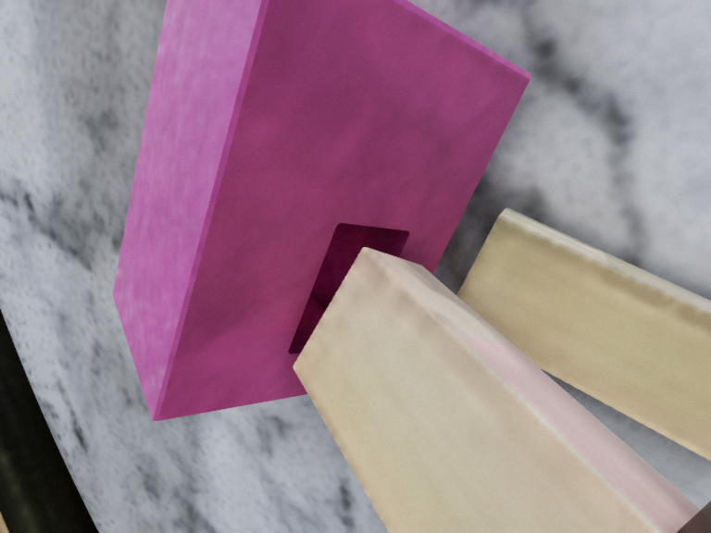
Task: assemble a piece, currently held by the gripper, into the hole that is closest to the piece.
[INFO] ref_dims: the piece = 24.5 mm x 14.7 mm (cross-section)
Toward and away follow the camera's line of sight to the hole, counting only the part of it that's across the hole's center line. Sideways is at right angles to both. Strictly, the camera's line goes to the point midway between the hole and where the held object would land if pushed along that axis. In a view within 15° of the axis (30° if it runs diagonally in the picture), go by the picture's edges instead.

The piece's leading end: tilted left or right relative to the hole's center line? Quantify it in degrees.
Right, 2°
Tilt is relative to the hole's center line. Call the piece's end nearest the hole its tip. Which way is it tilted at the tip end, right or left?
right
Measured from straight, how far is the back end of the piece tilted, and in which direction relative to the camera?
3°, toward the camera
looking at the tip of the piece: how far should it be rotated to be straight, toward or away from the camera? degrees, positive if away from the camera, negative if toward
-3°
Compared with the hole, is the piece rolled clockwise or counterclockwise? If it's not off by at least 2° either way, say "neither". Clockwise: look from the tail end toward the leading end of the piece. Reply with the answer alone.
Clockwise
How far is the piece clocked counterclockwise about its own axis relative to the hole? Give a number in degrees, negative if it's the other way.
-10
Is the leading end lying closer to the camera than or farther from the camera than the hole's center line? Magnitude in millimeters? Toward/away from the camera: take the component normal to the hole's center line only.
Farther, 0.2 mm
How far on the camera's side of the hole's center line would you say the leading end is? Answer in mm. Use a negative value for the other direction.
-0.2
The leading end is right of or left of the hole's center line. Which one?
Left
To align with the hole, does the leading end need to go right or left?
Right
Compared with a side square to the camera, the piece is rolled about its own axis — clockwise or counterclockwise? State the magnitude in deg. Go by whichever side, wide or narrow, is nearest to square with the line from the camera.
Counterclockwise, 28°
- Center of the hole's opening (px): (349, 292)
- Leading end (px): (357, 314)
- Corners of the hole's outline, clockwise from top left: (338, 222), (410, 231), (357, 346), (287, 354)
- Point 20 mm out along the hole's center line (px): (420, 368)
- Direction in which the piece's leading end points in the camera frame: [-0.49, -0.52, 0.70]
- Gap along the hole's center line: 4.7 mm
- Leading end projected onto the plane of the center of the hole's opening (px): (343, 299)
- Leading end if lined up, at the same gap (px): (363, 307)
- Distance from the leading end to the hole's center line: 1.6 mm
